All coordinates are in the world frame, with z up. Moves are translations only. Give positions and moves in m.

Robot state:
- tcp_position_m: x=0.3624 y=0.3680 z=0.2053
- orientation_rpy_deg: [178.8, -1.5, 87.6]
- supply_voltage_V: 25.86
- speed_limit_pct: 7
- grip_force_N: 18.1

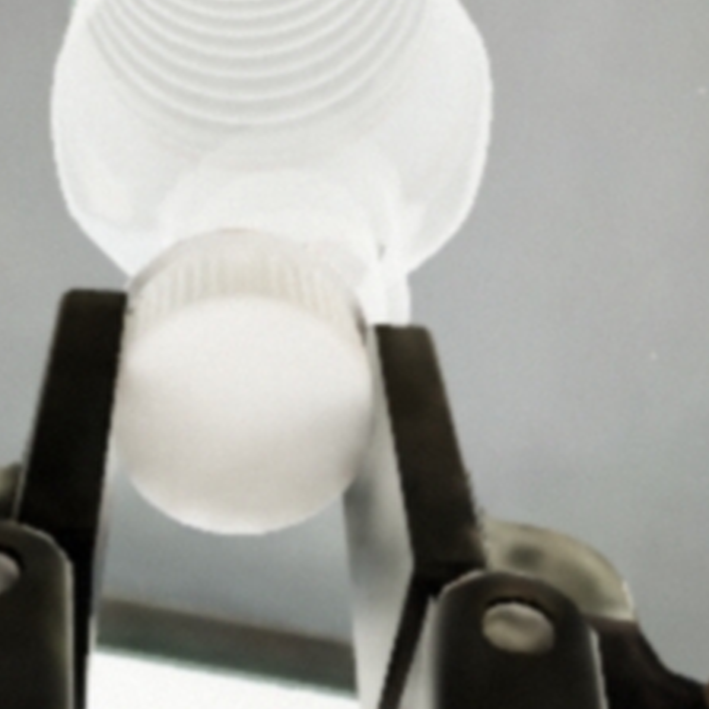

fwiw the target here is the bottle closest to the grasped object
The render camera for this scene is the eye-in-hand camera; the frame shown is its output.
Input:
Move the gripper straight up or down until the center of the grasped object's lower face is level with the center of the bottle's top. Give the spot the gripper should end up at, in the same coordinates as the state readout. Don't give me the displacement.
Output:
x=0.3624 y=0.3680 z=0.1969
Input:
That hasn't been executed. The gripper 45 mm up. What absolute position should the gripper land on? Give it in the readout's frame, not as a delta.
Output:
x=0.3624 y=0.3680 z=0.2503
